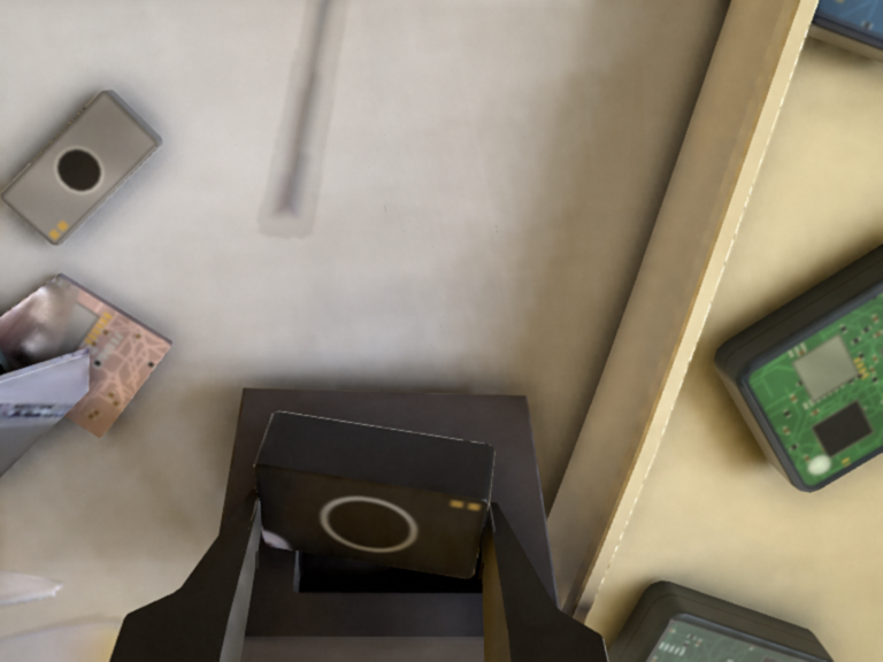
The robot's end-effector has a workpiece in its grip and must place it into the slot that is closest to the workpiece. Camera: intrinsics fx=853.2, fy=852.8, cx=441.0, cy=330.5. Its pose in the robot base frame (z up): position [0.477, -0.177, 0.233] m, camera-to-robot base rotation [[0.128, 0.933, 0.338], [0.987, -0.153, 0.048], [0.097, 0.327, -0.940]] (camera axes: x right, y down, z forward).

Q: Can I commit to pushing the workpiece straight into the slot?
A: No. Twist the workpiece 10.0 degrees counterclockwise, as seen from its back end. Shift the workpiece 5 mm right. Then slide it straight in.

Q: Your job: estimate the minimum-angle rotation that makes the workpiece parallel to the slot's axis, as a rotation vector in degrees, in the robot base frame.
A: [0, -1, 0]

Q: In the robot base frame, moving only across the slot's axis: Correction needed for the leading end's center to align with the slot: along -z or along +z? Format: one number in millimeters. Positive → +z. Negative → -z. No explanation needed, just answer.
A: 1

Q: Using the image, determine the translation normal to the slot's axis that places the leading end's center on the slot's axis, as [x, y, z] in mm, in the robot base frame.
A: [1.2, 4.7, 0.7]

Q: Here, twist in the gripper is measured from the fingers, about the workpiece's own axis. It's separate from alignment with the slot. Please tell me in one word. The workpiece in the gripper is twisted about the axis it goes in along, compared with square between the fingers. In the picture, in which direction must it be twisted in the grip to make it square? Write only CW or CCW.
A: CCW

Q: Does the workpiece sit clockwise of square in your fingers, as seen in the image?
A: Yes
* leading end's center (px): (373, 536)
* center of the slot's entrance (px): (399, 563)
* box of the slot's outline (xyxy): [292, 533, 503, 593]
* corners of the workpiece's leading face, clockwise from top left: (279, 493), (479, 525), (472, 581), (262, 546)
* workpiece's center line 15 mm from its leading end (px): (375, 486)
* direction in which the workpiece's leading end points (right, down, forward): [-0.08, 0.70, 0.71]
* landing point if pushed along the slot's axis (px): (371, 559)
